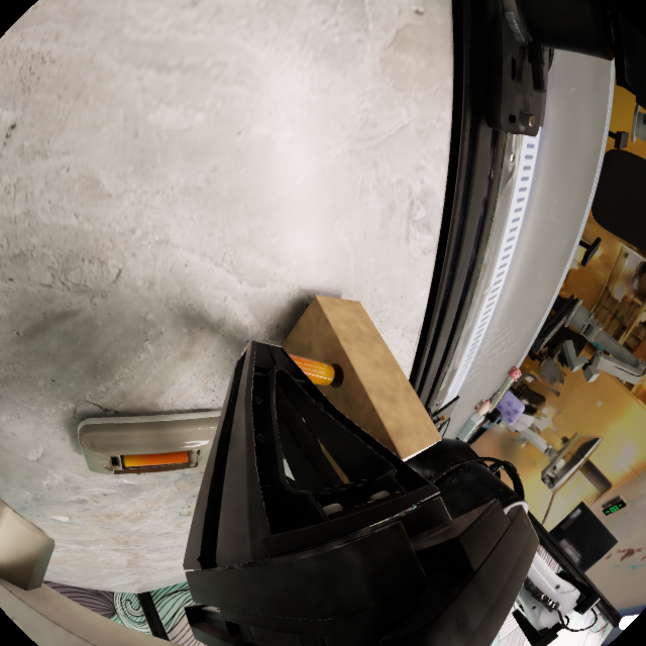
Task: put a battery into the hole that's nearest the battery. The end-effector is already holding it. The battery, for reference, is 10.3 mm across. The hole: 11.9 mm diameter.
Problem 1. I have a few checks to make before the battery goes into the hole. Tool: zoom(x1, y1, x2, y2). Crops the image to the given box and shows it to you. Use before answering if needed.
zoom(260, 310, 370, 420)
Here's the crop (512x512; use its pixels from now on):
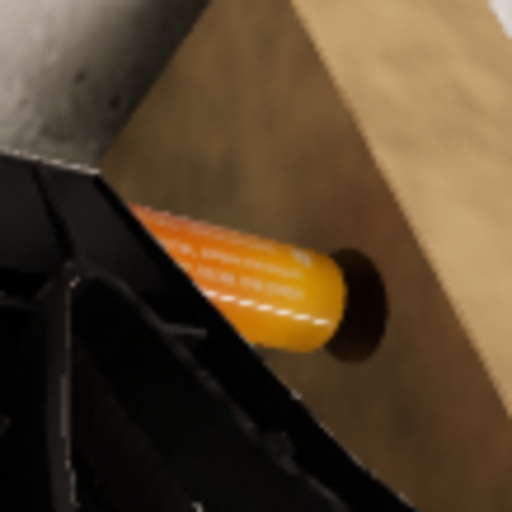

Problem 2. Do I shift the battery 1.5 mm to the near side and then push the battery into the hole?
Not yet. Swing the battery's rear end 12° toward the bottom of the picture and 2° to the far side, pivoting on its leading end. Then make that move, and push it straight in.

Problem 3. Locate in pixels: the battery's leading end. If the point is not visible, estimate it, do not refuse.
(314, 303)

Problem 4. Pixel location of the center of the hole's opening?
(347, 306)

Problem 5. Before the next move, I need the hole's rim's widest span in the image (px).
116

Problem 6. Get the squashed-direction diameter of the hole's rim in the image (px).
77

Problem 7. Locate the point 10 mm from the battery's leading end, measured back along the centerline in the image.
(238, 286)

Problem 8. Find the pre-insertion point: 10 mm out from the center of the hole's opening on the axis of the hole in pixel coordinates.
(270, 312)

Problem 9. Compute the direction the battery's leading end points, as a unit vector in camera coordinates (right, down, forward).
[0.74, 0.27, 0.61]

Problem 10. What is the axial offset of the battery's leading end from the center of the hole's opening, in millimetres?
3.1

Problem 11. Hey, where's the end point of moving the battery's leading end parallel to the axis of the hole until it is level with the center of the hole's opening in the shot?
(337, 301)

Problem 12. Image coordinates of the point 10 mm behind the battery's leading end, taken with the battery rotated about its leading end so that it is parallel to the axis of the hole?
(235, 309)

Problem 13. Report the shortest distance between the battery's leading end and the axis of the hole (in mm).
1.6
